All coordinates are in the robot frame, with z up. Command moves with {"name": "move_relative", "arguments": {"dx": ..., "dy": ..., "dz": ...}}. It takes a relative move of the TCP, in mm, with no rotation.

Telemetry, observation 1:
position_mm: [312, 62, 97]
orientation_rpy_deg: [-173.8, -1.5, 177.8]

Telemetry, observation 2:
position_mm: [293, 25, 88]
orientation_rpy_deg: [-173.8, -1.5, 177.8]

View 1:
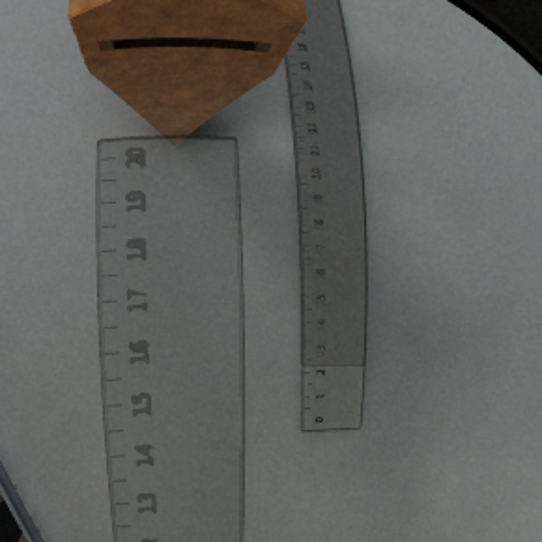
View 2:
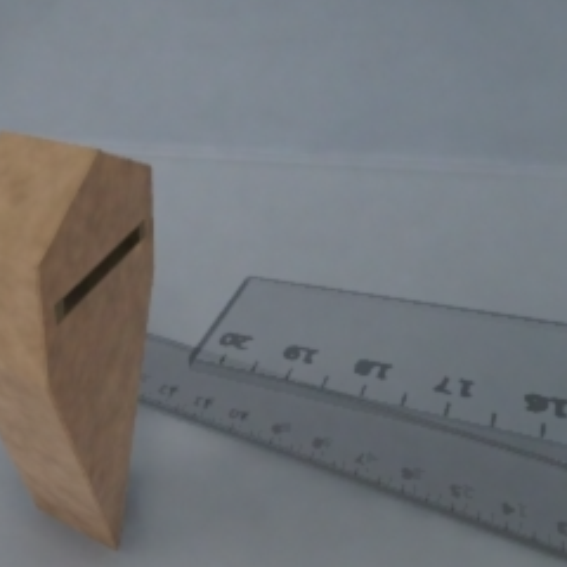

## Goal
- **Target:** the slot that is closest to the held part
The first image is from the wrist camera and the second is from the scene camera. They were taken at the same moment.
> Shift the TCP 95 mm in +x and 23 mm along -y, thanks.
{"name": "move_relative", "arguments": {"dx": 95, "dy": -23, "dz": 0}}
